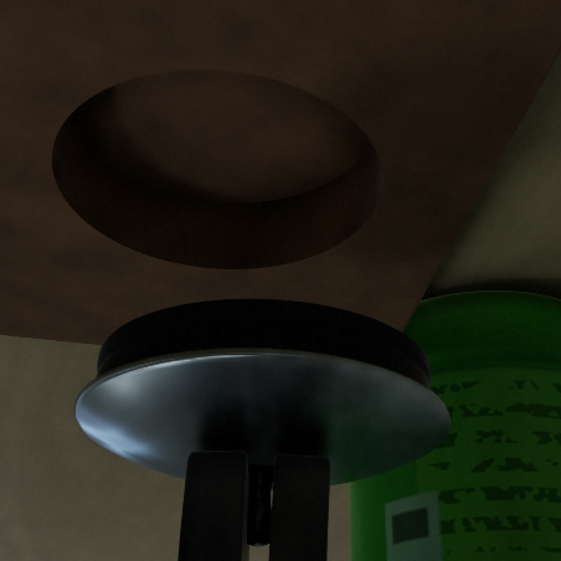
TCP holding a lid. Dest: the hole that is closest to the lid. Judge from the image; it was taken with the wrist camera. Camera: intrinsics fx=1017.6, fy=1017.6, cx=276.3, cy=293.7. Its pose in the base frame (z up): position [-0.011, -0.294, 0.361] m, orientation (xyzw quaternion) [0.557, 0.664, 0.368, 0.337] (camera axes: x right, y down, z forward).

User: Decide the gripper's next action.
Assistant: Tilt the lid's tail end 3° towards the camera, pivoting on its leading end. Move the lid 0.87 cm left and 0.33 cm away from the camera. Then push it straight in.
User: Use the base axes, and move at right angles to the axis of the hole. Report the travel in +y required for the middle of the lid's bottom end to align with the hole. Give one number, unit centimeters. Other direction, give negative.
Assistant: -0.84
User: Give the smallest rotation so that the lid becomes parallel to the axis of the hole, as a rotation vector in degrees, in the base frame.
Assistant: [1, -3, 0]
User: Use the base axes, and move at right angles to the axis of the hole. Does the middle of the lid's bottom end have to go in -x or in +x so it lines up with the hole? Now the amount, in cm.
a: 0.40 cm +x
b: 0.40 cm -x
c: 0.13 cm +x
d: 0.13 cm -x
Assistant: a
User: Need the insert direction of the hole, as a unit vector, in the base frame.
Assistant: [0.00, 0.00, -1.00]
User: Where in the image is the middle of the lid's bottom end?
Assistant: (264, 370)
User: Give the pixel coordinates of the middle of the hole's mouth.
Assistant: (217, 183)
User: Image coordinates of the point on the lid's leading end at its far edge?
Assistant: (256, 425)
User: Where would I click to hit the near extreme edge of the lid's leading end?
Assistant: (274, 297)
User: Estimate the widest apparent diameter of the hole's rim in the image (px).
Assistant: 332 px
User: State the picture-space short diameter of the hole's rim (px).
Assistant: 197 px
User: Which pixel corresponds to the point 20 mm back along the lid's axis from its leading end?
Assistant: (258, 511)
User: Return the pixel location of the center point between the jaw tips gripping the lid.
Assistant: (260, 480)
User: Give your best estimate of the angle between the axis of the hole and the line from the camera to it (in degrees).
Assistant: 54°
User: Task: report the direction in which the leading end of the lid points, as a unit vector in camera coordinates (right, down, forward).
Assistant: [0.03, -0.89, 0.45]
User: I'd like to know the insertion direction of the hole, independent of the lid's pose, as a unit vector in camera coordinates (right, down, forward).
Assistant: [0.04, -0.86, 0.50]
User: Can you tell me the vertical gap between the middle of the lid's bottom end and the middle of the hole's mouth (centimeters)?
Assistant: 3.41 cm
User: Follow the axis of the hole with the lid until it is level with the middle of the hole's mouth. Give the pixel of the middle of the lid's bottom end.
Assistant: (273, 174)
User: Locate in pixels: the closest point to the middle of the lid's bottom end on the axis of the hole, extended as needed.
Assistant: (201, 376)
